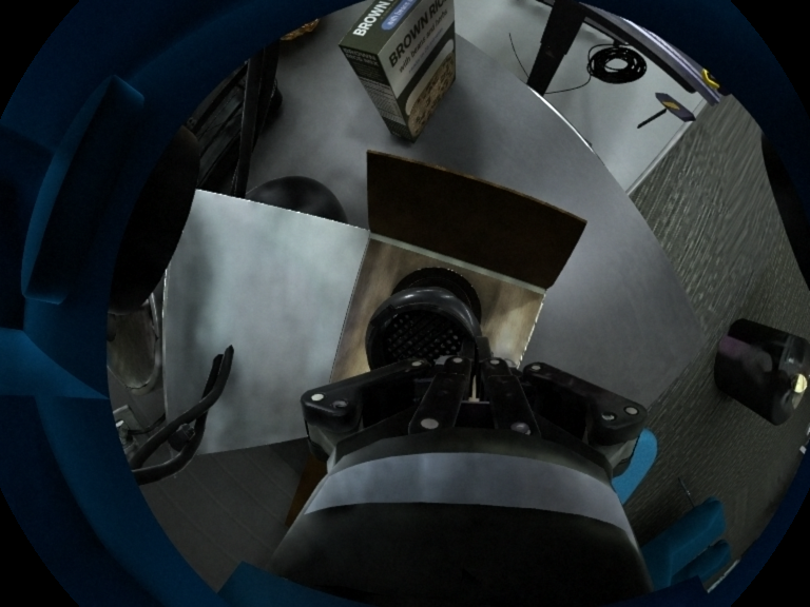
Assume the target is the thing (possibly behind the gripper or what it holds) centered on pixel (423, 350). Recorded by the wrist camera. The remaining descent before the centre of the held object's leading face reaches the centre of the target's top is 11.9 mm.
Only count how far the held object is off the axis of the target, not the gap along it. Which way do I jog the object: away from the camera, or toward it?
away

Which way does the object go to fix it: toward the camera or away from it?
Away from the camera, 6.5 mm.

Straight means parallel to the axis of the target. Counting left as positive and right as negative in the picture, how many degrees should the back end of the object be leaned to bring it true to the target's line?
-9.5°

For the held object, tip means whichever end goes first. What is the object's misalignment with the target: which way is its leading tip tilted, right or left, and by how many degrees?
Right, 9.5 degrees

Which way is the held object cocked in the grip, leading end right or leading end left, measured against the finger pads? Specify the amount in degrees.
Right, 8.0°

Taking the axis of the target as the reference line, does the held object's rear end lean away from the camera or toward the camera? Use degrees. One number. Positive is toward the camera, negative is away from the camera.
-10.3

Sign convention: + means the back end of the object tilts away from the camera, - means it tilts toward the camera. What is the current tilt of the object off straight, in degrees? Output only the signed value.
+10.3
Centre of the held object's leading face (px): (426, 348)
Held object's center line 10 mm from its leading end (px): (422, 354)
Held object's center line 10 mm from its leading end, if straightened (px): (425, 353)
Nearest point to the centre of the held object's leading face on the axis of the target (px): (421, 356)
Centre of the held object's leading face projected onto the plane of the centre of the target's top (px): (428, 342)
